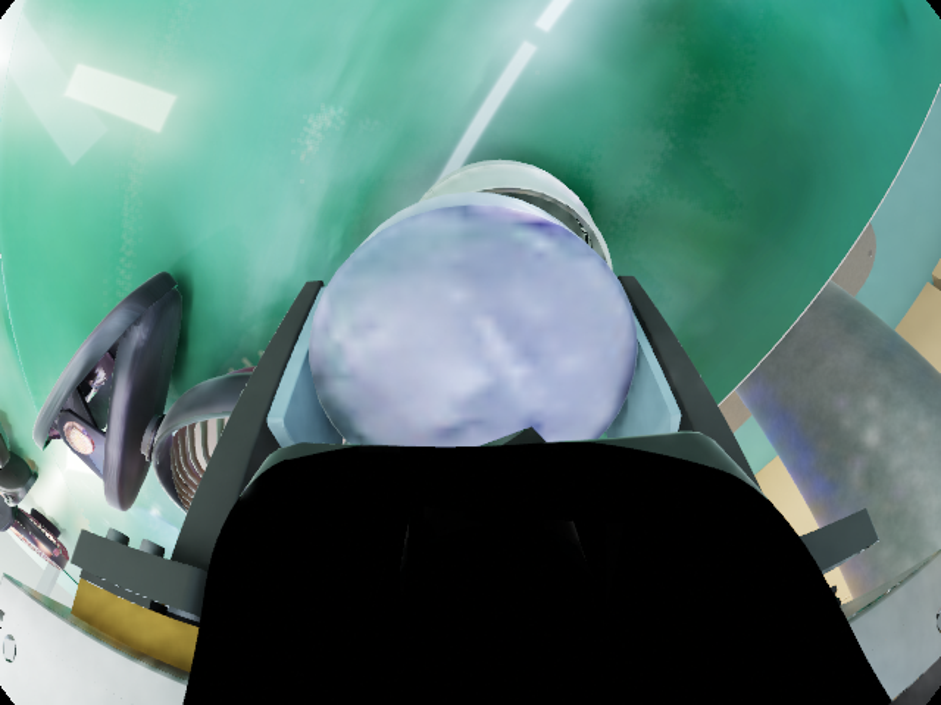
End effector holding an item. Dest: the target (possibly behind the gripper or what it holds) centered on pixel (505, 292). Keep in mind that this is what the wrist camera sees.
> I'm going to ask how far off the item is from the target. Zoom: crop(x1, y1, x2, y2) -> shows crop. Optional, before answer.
crop(220, 100, 780, 660)
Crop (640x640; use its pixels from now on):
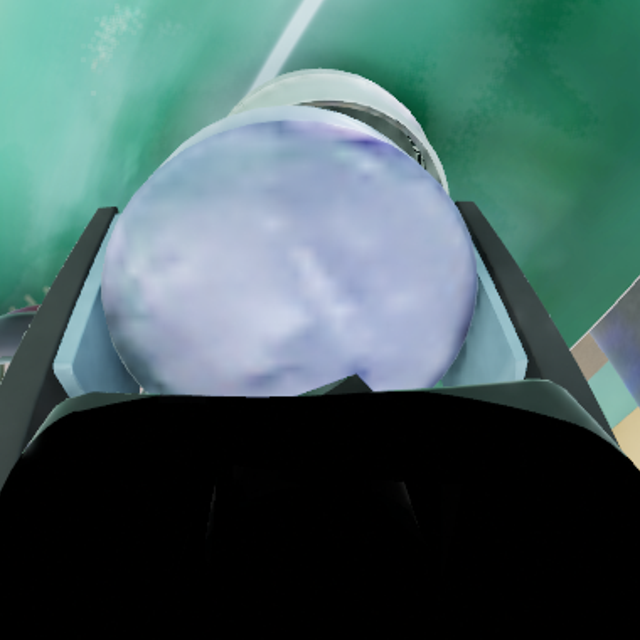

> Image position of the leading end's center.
(288, 266)

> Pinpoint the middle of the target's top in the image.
(326, 220)

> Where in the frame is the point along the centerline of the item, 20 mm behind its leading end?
(291, 323)

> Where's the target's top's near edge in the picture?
(318, 93)

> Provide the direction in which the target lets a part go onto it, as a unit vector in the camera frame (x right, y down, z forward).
[0.00, -0.56, 0.83]

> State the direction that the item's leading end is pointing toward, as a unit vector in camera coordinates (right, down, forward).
[-0.02, -0.49, 0.87]

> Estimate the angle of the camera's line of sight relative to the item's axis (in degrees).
27 degrees

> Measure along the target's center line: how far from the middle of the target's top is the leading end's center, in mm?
18 mm

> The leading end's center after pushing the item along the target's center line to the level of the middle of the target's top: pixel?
(288, 225)

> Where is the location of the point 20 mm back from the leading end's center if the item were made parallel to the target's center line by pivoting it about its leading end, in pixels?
(288, 331)

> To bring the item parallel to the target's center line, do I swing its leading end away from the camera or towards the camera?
towards

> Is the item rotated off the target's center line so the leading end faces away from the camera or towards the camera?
away

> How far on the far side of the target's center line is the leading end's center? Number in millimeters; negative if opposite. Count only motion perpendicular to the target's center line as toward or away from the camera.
1

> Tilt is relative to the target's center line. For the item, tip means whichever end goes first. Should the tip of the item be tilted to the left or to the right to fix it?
The tip should be tilted to the right.

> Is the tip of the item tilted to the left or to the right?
The tip is tilted to the left.
